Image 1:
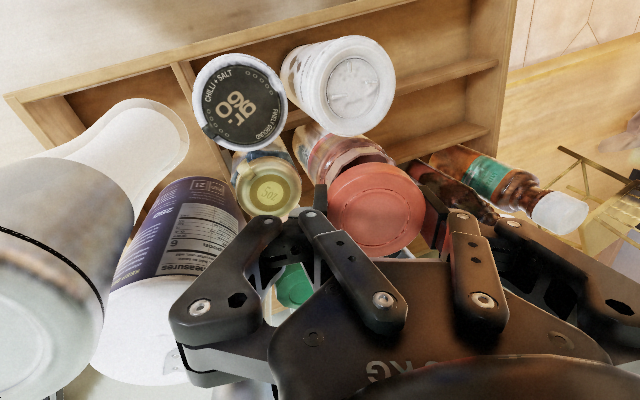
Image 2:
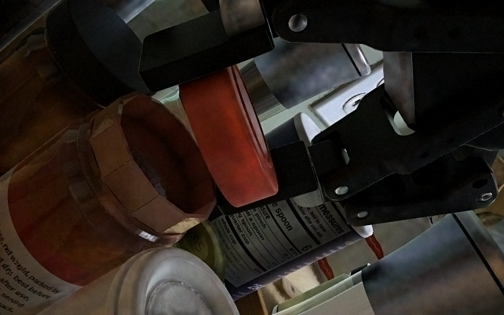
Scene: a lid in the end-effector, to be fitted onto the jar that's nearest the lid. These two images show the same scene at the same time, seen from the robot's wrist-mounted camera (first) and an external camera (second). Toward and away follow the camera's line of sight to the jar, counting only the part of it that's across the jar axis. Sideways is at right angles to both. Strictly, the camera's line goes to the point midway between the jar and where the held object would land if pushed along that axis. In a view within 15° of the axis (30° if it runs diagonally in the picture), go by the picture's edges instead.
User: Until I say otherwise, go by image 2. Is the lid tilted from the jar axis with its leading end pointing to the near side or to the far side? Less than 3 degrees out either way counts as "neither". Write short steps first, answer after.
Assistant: If it were straight, the lid would be seen about 71° from end-on
It's seen about 80° from end-on
Its back end leans 80 - 71 = 9° to the far side, so its leading end points to the near side
Final answer: near side
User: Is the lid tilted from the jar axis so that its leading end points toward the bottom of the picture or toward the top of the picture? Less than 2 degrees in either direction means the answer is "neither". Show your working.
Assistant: Leading end at [210, 129]
10 mm back along its center line: [238, 119]
If it were straight, that would be at [234, 114]
The difference has a component of 6.5 px toward the bottom of the picture
At about 3.02 px/mm, that's 6.5 / 3.02 = 2.2 mm
Its back end leans asin(2.2 / 10) = 13° that way, so its leading end points toward the top of the picture
Final answer: up
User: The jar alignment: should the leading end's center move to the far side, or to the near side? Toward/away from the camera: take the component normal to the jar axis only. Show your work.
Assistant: Image 2: leading end at [210, 129], jar at [172, 153]
Image 1: leading end at [370, 206], jar at [365, 189]
Let g be the gap along the axis, d the offset away from image 2's camera, and s the offset downward in image 2
s ≈ 0.3 mm
In image 2 it looks 15.1 mm out along the axis: 0.9 g + 0.43 d = 15.1
In image 1 it looks -5.1 mm across the axis (right is positive): -0.98 d - 0.22 s = -5.1
Solving: g = 14.3 mm, d = 5.1 mm
Final answer: near side
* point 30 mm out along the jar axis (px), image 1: [389, 212]
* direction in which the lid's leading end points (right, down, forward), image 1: [0.00, -0.48, 0.88]
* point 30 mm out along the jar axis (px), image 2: [245, 106]
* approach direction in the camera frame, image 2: [-0.82, 0.50, 0.28]
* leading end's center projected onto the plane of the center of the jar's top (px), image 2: [178, 150]
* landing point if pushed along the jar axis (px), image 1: [360, 195]
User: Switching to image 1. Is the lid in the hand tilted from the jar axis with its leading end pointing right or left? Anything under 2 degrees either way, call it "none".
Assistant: right
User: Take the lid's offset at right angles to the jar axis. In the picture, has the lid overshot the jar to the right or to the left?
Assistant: It has overshot to the left.
